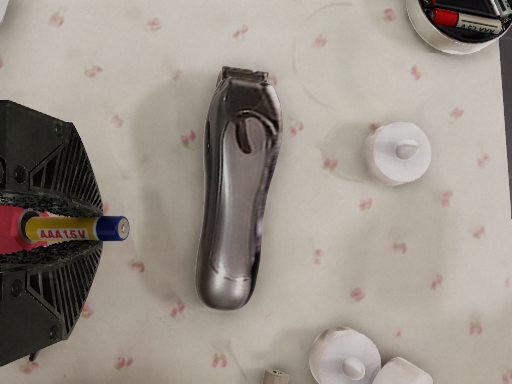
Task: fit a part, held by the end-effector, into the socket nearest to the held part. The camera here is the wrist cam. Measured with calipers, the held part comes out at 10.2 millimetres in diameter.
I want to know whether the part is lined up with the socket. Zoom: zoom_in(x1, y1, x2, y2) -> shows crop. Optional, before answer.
zoom_in(0, 160, 140, 300)
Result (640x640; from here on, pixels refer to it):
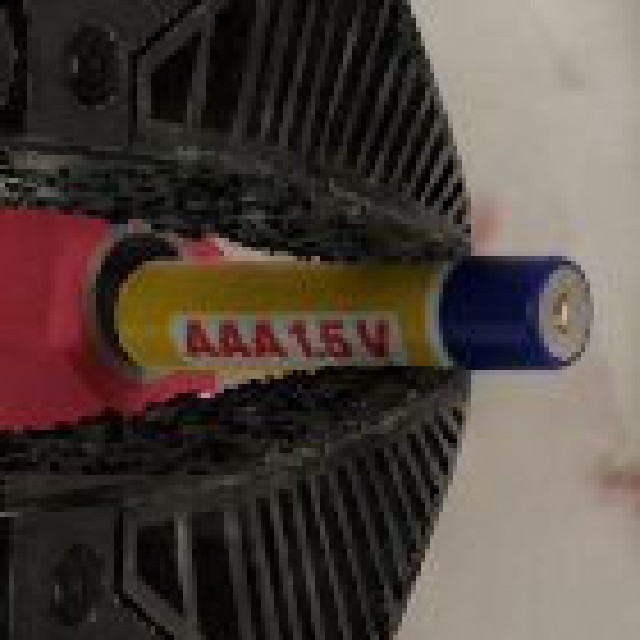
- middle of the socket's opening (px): [145, 299]
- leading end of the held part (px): [150, 314]
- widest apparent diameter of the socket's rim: 135 px
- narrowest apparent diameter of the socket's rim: 98 px
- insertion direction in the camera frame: [-0.96, 0.09, 0.28]
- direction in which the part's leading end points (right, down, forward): [-0.96, 0.03, 0.29]
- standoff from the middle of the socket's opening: 0.39 cm
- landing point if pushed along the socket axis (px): [115, 317]
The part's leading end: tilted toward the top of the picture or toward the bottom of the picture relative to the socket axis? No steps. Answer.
up
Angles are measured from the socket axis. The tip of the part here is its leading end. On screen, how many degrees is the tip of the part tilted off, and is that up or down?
3.4°, up
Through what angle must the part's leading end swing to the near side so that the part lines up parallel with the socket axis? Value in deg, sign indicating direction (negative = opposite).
+0.2
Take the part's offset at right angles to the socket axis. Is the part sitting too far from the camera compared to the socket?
No
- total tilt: 3.4°
